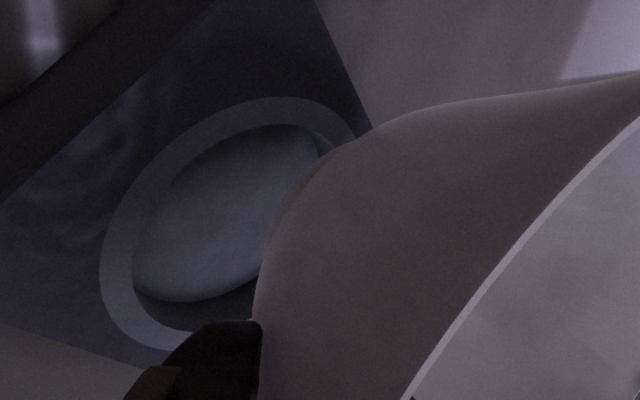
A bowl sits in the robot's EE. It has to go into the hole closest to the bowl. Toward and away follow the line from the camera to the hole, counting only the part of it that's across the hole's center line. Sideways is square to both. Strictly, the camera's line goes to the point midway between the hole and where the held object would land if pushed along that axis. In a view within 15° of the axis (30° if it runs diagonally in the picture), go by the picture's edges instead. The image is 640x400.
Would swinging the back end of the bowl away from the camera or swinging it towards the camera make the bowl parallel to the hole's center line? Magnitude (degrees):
away, 7°
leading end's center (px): (348, 230)
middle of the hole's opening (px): (253, 236)
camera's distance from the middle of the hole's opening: 16.5 cm
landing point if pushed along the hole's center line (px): (280, 174)
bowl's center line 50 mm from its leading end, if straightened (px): (494, 353)
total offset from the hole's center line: 24.2 mm
